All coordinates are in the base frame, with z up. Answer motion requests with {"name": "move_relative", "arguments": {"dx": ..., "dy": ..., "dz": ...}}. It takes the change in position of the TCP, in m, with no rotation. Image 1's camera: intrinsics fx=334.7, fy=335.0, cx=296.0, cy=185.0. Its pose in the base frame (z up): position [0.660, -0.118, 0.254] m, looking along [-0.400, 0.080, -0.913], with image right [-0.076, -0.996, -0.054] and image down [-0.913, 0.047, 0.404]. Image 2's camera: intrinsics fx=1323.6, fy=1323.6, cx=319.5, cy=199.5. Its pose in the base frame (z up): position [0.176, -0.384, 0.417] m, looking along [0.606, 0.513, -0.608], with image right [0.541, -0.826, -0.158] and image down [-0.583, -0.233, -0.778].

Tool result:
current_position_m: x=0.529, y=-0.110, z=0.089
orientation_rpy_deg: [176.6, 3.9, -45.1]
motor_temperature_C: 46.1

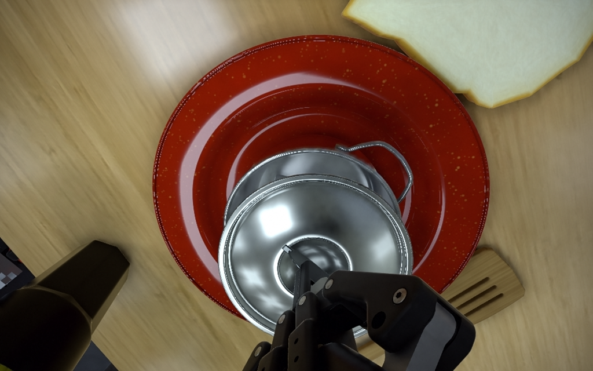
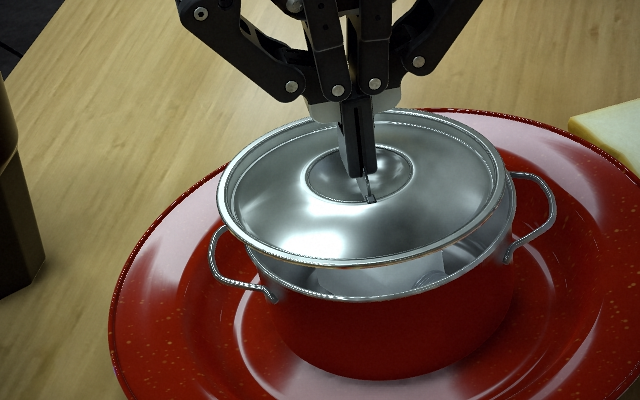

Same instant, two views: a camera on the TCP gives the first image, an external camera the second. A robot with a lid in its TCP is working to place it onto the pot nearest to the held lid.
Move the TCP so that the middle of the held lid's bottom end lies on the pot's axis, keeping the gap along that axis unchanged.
{"name": "move_relative", "arguments": {"dx": 0.011, "dy": 0.001, "dz": 0.000}}

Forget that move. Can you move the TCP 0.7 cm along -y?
{"name": "move_relative", "arguments": {"dx": 0.000, "dy": -0.007, "dz": 0.000}}
